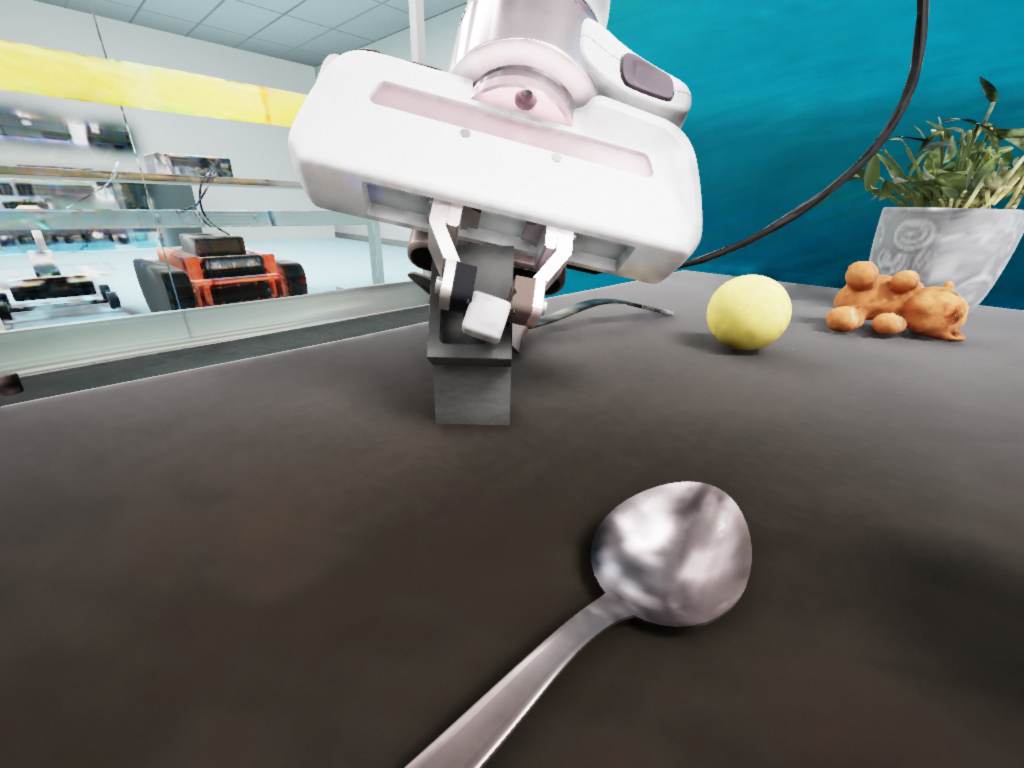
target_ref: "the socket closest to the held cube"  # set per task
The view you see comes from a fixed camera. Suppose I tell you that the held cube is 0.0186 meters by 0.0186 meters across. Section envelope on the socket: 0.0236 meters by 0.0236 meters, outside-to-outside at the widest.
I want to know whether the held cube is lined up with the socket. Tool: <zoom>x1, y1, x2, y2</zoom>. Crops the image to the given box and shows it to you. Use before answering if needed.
<zoom>400, 250, 570, 420</zoom>
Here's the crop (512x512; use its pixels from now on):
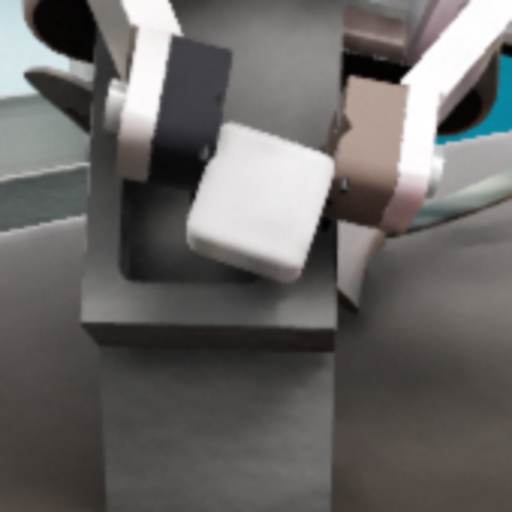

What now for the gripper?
Swing the held cube's back end 3° to the left and 8° further from the camera, pivoting on its leading end. Turn it 17° anticlockwise, as seen from its back end. Shift the held cube 10.4 mm to the left and 4.1 mm further from the camera. Then guide it straight in.

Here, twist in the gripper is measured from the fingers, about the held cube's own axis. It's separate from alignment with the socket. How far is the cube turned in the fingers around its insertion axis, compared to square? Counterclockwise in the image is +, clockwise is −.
-9°

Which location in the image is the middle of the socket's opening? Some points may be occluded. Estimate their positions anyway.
(192, 213)

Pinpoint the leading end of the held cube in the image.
(258, 216)

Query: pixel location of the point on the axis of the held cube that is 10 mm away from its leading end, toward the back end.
(259, 204)

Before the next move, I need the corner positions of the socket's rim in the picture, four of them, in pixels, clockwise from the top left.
(124, 143), (265, 147), (261, 284), (117, 281)

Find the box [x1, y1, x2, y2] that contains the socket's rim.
[117, 143, 265, 284]

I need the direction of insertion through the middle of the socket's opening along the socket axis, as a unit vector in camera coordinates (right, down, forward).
[-0.01, 0.16, 0.99]

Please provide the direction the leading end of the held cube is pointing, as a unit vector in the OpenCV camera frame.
[-0.09, 0.04, 1.00]

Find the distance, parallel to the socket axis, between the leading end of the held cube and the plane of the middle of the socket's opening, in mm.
3.8 mm

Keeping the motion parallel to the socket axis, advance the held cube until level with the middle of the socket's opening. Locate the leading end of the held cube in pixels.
(259, 223)

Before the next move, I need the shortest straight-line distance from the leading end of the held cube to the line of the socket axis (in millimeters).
11.2 mm
